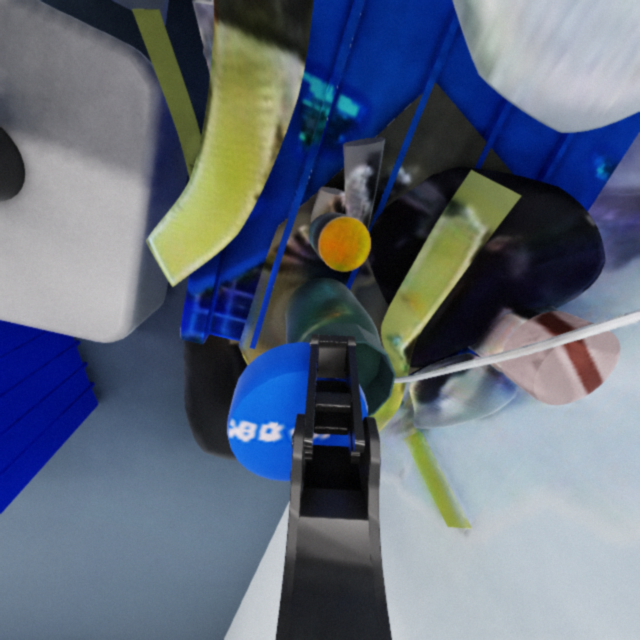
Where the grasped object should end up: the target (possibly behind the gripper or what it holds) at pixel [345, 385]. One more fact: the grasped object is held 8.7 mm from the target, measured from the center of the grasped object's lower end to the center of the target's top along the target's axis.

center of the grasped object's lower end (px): (297, 397)
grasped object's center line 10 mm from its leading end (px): (299, 408)
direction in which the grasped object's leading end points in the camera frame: [-0.18, -0.37, 0.91]
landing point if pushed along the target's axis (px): (296, 388)
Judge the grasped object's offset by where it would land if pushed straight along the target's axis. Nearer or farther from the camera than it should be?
nearer
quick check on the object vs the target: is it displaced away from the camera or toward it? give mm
toward the camera, 7.0 mm
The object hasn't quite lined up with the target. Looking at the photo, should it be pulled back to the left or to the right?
It should be pulled back to the right.
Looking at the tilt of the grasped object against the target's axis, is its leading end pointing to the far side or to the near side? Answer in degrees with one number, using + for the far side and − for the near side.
1
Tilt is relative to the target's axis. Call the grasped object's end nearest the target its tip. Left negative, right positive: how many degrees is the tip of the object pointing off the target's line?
-3°
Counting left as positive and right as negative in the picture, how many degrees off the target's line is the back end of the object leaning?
-3°
